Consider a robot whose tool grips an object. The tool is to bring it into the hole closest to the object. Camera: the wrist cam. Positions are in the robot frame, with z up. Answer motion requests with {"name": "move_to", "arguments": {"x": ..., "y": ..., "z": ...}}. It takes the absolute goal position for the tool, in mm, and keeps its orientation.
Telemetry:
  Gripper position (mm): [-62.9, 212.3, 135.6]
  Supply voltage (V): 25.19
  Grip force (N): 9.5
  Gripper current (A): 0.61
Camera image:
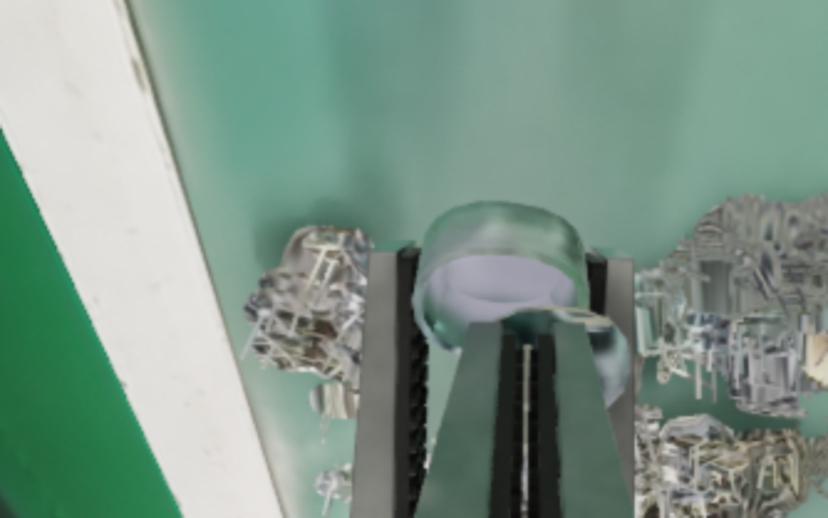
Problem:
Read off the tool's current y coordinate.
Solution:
212.3

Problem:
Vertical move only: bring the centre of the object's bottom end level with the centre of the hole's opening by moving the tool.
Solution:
{"name": "move_to", "arguments": {"x": -62.9, "y": 212.3, "z": 130.6}}
